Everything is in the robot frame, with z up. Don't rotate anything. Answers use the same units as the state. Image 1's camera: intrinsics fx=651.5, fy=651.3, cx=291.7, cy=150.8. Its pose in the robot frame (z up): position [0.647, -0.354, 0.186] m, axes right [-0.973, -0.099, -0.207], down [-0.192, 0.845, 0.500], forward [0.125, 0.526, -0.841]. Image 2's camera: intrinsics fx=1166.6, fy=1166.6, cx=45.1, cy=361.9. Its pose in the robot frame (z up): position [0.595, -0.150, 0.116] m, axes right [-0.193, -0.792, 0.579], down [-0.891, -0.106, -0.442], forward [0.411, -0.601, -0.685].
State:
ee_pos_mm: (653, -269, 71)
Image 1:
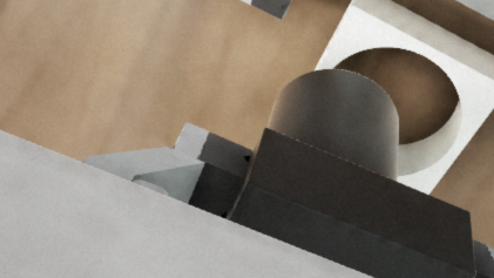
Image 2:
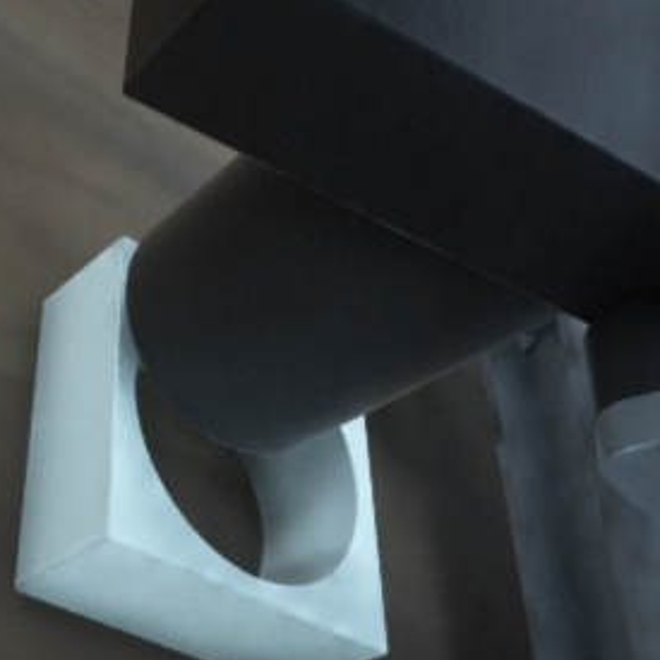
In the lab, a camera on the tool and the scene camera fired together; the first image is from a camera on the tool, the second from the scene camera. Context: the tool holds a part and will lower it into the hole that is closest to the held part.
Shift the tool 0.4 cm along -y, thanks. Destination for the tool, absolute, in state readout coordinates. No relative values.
(653, -273, 71)

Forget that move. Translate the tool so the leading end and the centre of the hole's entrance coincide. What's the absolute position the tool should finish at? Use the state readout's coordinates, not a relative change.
(639, -272, 66)
